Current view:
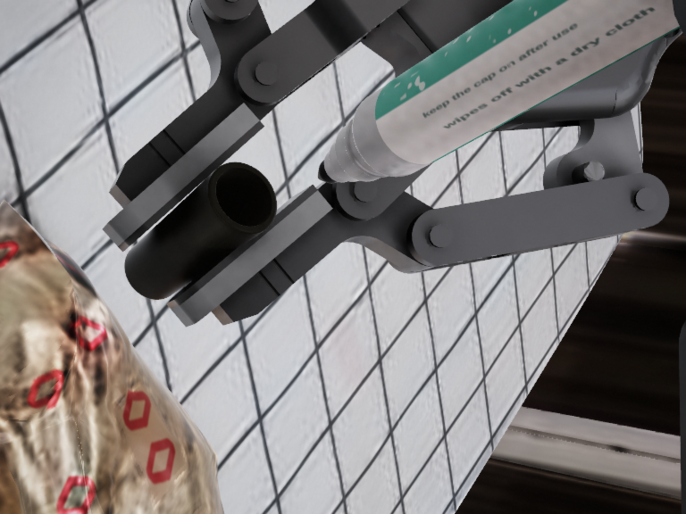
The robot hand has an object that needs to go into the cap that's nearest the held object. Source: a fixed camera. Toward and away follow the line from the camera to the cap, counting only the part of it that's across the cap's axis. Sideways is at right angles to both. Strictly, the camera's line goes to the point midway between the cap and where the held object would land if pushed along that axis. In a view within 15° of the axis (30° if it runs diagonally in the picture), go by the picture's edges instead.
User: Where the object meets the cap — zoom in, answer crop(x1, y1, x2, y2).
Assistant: crop(140, 50, 460, 370)
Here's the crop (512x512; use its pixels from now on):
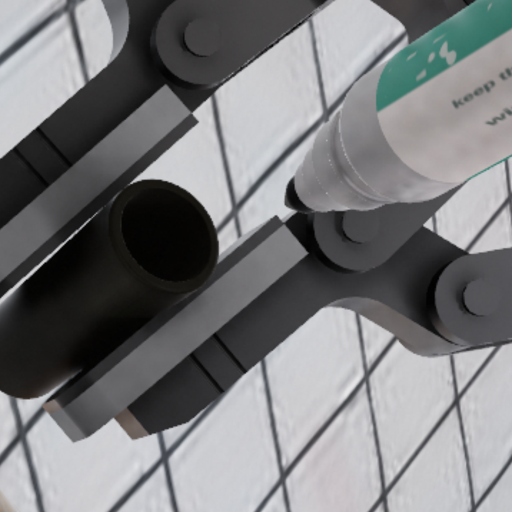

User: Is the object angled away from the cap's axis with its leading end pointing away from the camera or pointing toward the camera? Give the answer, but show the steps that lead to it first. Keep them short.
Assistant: If it were straight, the object would be seen about 40° from end-on
It's seen about 31° from end-on
Its tail end leans 40 - 31 = 9° toward the camera, so its leading end points away from the camera
=> away

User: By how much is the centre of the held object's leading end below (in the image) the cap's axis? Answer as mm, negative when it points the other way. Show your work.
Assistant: Leading end at x=289, y=202, cap at x=166, y=234
Gap along the axis ≈ 27.1 mm
Pushed straight in, it lands at x=179, y=287
Its miss has a component of 49.7 px down in the image
Scale that way ≈ 7.85 px/mm
Offset = 49.7 / 7.85 = 6.3 mm
=> 6.3

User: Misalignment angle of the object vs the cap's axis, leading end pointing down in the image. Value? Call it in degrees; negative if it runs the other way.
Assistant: -3

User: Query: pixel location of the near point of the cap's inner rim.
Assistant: x=134, y=259

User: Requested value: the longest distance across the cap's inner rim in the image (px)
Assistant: 102

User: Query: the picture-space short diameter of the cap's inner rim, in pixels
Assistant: 80

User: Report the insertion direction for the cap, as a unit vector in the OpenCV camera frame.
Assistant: [-0.52, 0.36, 0.77]

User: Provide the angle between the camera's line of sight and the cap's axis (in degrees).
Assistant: 38

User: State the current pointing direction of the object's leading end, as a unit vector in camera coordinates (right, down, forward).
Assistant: [-0.45, 0.23, 0.86]

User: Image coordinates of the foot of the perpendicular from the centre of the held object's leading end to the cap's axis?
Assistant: x=274, y=146

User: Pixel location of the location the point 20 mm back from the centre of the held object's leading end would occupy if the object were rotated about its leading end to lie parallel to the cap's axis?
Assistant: x=379, y=133

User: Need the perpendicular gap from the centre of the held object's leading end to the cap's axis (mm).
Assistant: 7.3

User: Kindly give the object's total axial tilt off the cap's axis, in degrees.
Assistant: 10
